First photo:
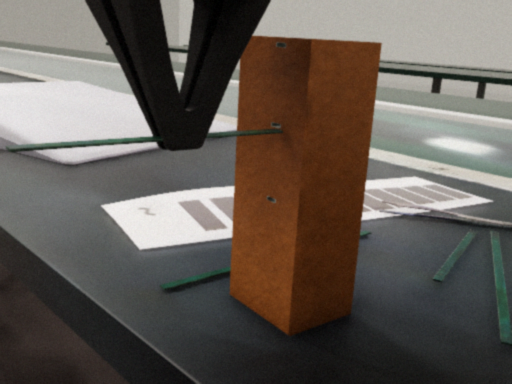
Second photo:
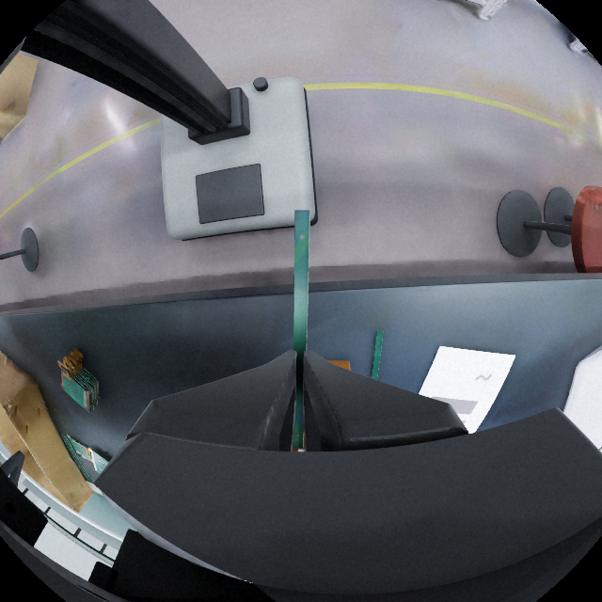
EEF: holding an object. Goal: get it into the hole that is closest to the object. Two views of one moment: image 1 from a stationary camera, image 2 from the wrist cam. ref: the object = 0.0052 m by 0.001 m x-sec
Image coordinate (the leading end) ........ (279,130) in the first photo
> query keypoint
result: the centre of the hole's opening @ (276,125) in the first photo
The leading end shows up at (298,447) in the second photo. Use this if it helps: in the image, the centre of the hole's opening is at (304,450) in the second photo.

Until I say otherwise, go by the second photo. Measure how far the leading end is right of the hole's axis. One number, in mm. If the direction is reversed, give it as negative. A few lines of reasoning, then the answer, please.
Leading end at (298,447), hole at (304,450)
Gap along the axis ≈ 0.6 mm
Pushed straight in, it lands at (298,447)
Its miss has a component of 6.1 px left
Scale that way ≈ 2.0 px/mm
Offset = 6.1 / 2.0 = 3.0 mm
Answer: -3.0
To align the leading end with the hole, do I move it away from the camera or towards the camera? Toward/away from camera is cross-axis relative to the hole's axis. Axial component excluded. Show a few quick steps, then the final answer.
The second photo: leading end at (298,447), hole at (304,450)
The first photo: leading end at (279,130), hole at (276,125)
Let g be the gap along the axis, d the offset away from the second photo's camera, and s the offset to the right in the second photo
s ≈ -3.1 mm
In the second photo it looks 1.9 mm out along the axis: 0.64 g + 0.77 d + 0.01 s = 1.9
In the first photo it looks 2.4 mm across the axis (down is positive): 0.99 d - 0.14 s = 2.4
Solving: g = 0.6 mm, d = 2.0 mm
Answer: towards
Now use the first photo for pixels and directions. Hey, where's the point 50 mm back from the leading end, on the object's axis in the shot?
(175,137)
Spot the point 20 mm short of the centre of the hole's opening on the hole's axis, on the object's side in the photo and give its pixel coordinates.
(238,127)
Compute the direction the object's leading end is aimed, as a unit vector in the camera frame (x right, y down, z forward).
[0.80, -0.12, 0.59]
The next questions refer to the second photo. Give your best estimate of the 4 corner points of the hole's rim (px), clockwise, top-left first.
(298,449), (310,449), (310,452), (298,451)
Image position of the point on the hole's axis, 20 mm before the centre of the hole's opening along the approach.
(305,423)
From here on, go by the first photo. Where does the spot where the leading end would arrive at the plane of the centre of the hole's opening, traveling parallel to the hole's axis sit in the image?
(280,130)
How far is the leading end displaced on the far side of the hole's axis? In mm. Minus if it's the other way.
-2.7
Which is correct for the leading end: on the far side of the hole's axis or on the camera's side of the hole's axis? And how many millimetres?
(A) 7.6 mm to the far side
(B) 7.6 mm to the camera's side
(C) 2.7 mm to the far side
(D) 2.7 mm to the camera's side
D
